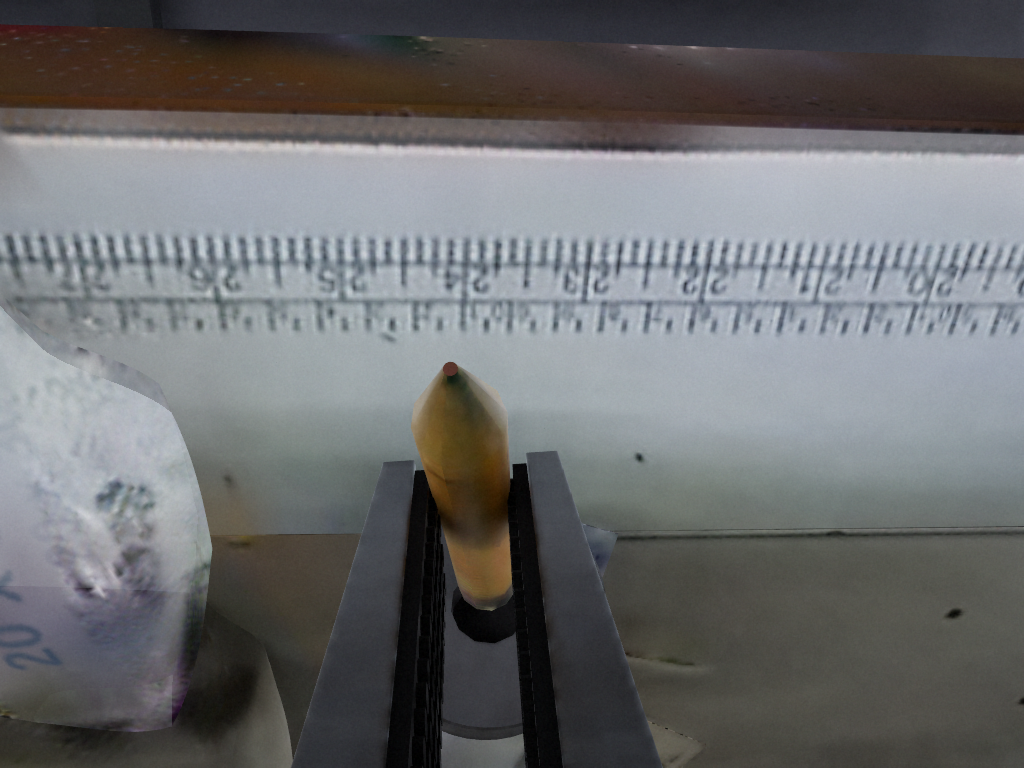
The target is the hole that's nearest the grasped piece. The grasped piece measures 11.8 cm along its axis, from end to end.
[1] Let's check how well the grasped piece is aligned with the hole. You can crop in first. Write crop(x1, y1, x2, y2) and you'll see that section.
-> crop(420, 520, 590, 690)
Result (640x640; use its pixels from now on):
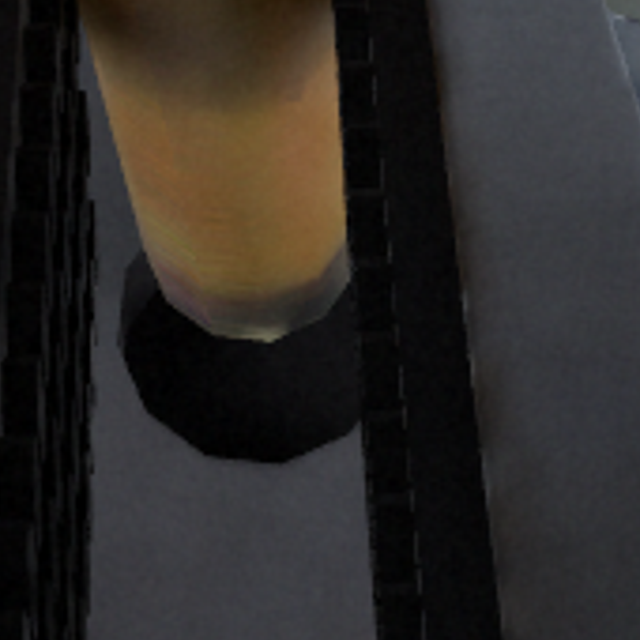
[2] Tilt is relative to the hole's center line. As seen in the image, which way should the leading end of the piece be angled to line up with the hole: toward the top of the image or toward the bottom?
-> bottom
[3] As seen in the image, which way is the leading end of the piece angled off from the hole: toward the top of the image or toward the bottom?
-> top
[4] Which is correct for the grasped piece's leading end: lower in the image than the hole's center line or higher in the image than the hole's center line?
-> higher
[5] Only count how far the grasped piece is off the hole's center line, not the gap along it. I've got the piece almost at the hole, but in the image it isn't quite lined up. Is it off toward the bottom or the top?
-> top
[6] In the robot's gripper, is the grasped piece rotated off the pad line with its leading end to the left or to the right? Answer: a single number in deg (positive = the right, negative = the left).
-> 0
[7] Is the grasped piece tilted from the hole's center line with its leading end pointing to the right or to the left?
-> right
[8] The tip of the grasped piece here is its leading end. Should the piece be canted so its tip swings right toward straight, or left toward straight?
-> Left
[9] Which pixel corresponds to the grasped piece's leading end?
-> (254, 234)
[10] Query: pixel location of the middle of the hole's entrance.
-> (258, 321)
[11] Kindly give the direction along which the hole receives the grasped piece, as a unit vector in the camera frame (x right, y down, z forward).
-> [-0.05, 0.41, 0.91]
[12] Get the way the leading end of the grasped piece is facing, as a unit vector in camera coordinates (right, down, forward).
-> [0.01, 0.35, 0.94]
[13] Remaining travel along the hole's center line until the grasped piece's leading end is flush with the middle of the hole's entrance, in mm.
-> Unclear from nearly end-on: about 0 to 19 mm. A side view would settle it.
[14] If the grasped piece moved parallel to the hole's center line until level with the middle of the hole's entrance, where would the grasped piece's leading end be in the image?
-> (249, 278)
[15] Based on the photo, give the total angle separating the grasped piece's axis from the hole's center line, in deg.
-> 5 degrees
